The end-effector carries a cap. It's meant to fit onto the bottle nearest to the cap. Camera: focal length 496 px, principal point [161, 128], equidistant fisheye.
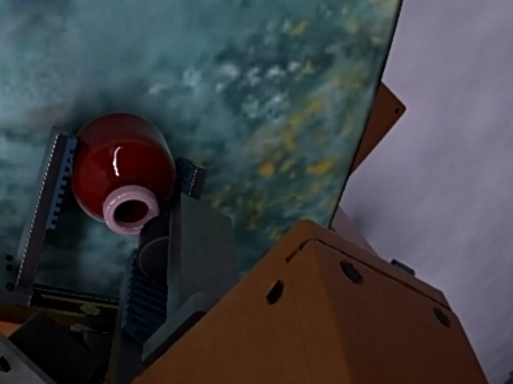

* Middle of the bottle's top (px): [132, 215]
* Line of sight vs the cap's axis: 40°
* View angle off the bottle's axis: 38°
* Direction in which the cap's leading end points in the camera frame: [0.08, -0.45, 0.89]
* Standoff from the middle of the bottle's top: 7.5 mm
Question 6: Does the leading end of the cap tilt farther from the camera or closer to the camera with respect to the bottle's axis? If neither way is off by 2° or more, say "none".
Farther
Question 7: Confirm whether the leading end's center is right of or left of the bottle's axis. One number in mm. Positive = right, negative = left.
12.5
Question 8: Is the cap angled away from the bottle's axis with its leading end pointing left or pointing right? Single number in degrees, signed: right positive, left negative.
15
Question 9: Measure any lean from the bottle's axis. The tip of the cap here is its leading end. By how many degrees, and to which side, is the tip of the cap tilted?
15° to the right
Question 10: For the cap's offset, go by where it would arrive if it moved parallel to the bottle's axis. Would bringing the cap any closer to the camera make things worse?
No
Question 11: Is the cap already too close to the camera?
No
